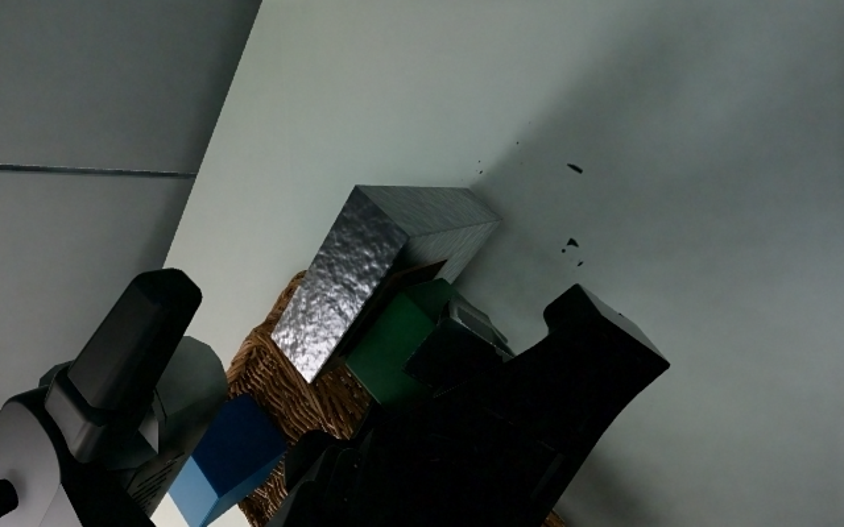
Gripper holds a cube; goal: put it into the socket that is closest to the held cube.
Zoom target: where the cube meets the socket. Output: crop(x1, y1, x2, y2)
crop(300, 200, 480, 380)
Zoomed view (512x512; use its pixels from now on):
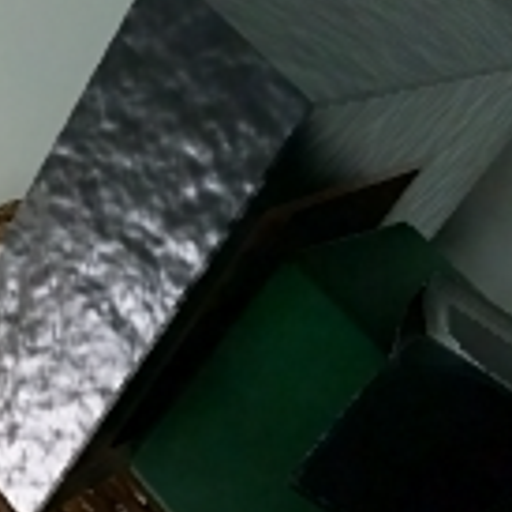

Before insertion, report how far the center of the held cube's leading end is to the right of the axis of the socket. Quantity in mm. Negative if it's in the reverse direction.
-4

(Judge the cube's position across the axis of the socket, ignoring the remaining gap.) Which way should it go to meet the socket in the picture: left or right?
Right

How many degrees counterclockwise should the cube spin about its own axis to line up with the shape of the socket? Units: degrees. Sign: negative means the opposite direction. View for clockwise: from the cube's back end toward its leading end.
7

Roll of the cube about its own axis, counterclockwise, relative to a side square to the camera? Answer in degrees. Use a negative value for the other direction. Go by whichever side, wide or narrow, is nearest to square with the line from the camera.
28

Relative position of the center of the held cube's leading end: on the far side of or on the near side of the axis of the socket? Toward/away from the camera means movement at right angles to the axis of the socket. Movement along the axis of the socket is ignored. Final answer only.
far side

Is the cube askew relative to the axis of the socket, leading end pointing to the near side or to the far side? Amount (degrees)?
0 degrees

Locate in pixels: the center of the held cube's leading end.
[273, 330]

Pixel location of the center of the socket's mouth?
[274, 300]

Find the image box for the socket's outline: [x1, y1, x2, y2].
[105, 166, 424, 452]

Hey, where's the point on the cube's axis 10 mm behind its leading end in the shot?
[311, 370]

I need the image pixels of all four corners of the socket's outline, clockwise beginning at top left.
[266, 221], [424, 166], [279, 355], [105, 452]

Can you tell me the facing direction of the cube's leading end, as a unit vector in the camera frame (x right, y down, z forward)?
[-0.69, -0.67, 0.26]

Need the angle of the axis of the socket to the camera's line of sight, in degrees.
76

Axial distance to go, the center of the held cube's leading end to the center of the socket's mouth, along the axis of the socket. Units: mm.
1 mm

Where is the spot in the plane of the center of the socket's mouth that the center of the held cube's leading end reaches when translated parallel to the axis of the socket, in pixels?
[268, 325]
